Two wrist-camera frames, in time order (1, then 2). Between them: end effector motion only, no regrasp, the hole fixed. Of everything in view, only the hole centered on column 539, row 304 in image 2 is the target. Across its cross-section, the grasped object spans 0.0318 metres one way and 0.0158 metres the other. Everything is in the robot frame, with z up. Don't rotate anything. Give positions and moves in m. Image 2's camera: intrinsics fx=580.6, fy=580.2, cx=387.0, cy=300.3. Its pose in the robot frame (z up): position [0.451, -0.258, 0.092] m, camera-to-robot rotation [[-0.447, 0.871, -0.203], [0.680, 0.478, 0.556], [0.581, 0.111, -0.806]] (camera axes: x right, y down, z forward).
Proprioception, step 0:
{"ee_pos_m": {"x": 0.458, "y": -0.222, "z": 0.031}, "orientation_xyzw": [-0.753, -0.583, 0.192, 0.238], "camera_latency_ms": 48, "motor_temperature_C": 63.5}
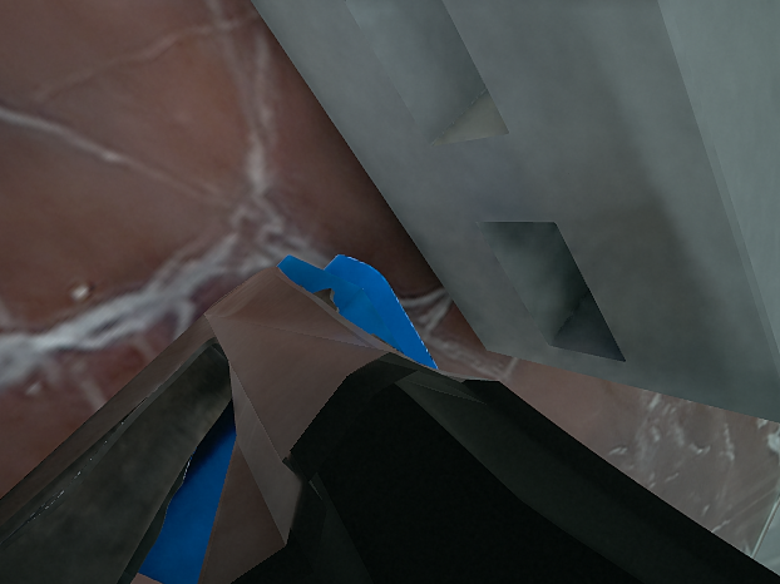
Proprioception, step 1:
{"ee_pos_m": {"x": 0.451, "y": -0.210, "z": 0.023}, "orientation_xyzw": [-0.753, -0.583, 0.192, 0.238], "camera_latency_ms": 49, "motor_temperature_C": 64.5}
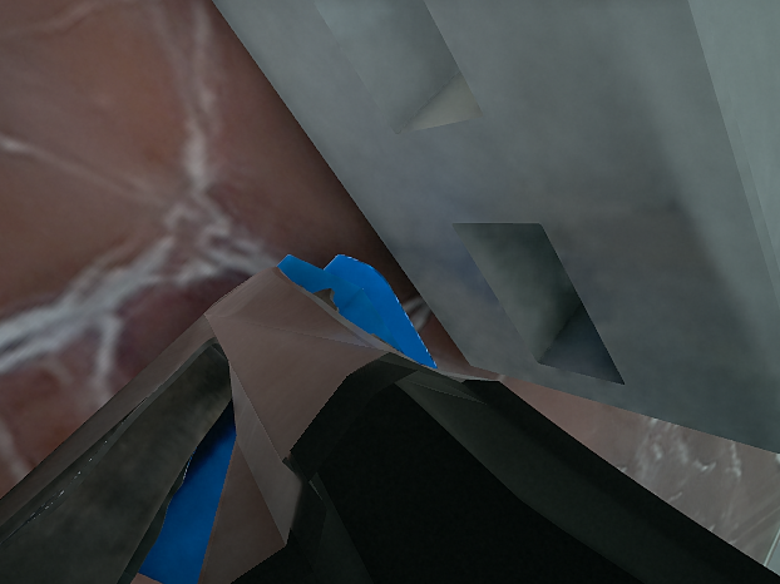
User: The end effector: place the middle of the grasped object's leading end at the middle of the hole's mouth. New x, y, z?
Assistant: {"x": 0.438, "y": -0.192, "z": 0.032}
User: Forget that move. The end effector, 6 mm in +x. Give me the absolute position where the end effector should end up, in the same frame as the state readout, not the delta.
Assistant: {"x": 0.457, "y": -0.210, "z": 0.023}
